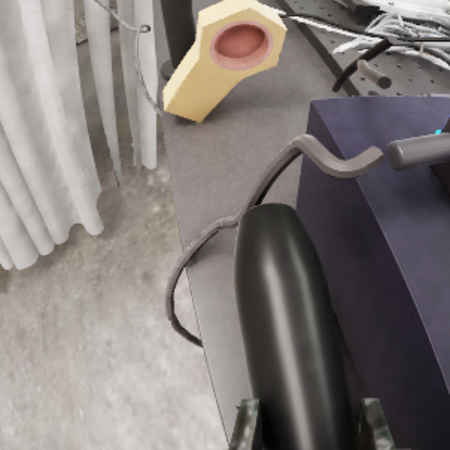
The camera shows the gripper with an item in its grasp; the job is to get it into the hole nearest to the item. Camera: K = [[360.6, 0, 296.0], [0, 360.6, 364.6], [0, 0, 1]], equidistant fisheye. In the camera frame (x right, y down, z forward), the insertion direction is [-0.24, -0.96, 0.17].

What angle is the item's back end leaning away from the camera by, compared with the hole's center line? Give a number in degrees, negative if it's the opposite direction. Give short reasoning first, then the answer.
Leading end at (266, 214)
50 mm back along its center line: (286, 322)
If it were straight, that would be at (293, 317)
The difference has a component of 4.1 px further from the camera
At about 0.73 px/mm, that's 4.1 / 0.73 = 5.6 mm
Its back end leans asin(5.6 / 50) = 6° that way, so its leading end points nearer to the camera
So: 6
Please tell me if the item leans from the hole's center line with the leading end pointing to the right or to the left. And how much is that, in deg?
right, 4 degrees
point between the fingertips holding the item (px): (308, 418)
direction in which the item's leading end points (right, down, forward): [-0.18, -0.98, 0.05]
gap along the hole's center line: 152.4 mm
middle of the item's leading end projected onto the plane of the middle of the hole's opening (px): (223, 50)
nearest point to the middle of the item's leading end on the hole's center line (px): (295, 207)
